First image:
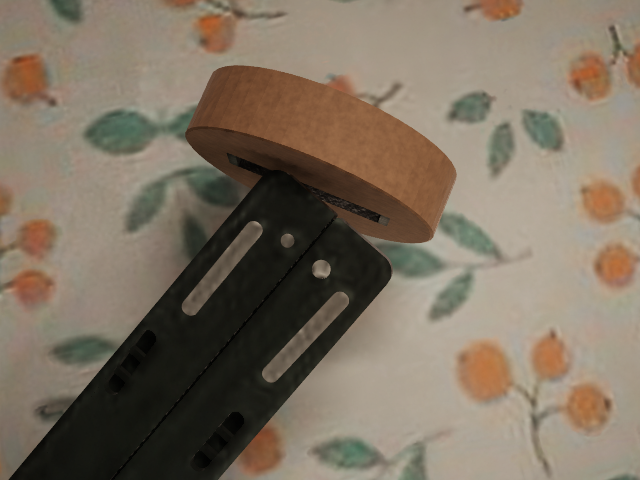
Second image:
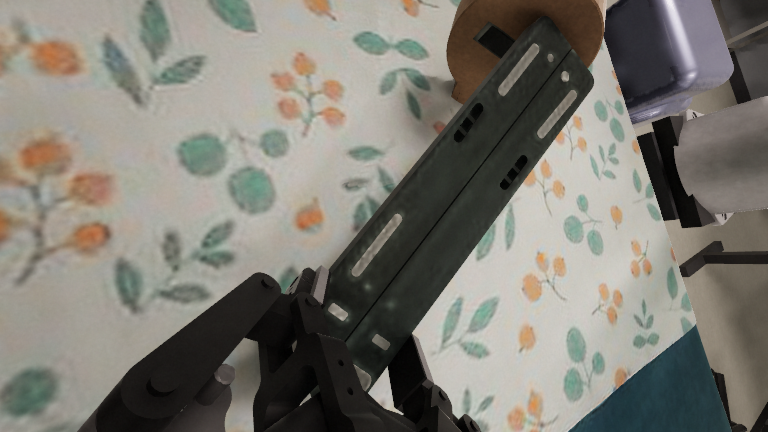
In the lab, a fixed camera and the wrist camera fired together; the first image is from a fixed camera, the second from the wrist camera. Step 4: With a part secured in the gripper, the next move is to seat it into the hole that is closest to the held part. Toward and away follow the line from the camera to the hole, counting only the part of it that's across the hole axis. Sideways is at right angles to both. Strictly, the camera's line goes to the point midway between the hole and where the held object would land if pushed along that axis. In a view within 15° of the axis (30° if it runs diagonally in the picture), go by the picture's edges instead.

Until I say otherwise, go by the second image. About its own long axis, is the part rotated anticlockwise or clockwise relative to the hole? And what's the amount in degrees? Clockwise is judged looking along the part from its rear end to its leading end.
Anticlockwise, 1°
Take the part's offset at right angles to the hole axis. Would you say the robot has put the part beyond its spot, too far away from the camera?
No
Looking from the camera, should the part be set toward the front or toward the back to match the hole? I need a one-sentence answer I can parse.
It should be set toward the back.
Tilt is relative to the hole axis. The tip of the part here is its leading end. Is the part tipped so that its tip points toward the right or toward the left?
Its tip points toward the right.
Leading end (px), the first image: (338, 215)
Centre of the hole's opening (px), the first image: (307, 189)
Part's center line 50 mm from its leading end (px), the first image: (252, 316)
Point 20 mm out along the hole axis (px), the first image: (288, 234)
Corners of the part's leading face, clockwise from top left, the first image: (279, 166), (285, 168), (395, 262), (393, 264)
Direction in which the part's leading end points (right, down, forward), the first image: [0.64, -0.76, -0.09]
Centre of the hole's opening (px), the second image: (515, 55)
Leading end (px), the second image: (563, 52)
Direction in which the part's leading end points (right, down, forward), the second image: [0.62, -0.77, 0.14]
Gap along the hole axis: 10.5 mm
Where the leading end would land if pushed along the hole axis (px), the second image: (564, 41)
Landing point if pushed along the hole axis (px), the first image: (348, 190)
